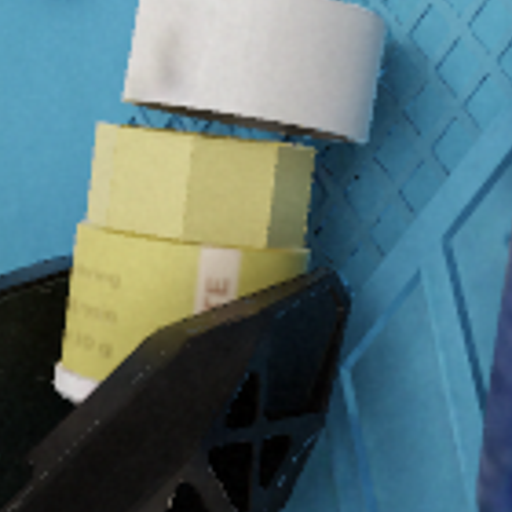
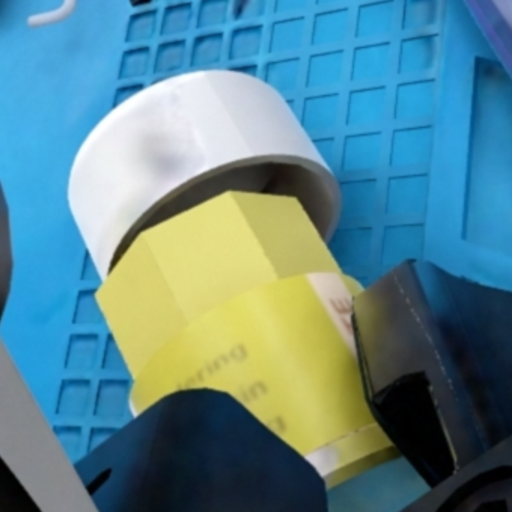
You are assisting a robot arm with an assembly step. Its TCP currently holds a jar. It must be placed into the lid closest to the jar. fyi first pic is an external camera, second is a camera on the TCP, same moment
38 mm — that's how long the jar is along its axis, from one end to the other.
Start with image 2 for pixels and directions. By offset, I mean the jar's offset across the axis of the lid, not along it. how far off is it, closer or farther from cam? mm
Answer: closer, 3.0 mm

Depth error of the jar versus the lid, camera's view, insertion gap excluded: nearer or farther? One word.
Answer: nearer

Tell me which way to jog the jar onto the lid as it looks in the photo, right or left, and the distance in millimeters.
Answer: Right, 4.1 millimeters

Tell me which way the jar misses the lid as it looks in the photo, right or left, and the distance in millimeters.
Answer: Left, 4.1 millimeters

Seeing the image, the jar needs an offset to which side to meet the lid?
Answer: The right

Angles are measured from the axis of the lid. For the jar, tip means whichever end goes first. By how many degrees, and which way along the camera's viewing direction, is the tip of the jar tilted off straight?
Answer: 4.6° toward the camera
